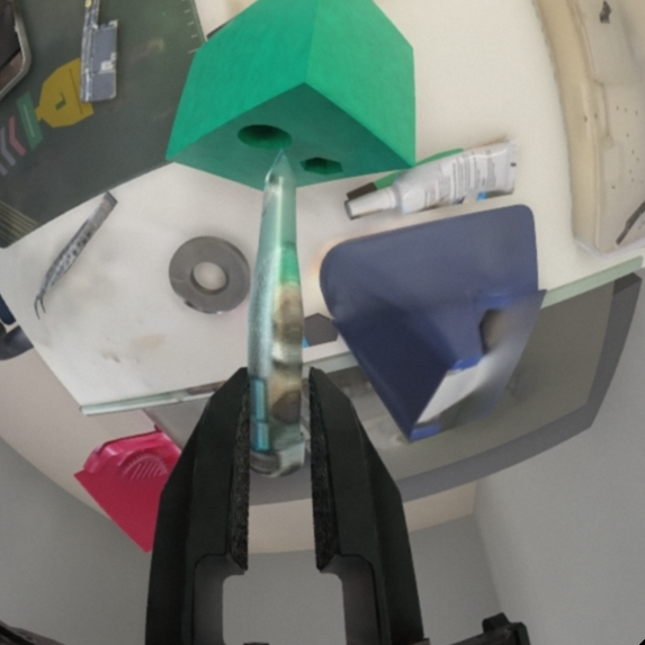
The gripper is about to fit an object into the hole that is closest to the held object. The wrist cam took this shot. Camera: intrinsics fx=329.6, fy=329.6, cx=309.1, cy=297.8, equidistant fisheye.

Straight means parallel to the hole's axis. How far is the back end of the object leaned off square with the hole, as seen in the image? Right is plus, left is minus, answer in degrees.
5°

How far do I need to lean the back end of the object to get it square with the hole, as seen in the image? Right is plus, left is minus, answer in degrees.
-5°

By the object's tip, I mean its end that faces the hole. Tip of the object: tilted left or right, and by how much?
Left by 5°

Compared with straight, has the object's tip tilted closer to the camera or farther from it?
Closer to the camera.

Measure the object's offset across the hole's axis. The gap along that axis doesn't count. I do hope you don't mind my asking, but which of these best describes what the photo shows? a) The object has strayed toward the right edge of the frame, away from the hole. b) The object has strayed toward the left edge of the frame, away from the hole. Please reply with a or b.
a

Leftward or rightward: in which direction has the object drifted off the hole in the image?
Rightward

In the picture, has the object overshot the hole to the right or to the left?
It has overshot to the right.
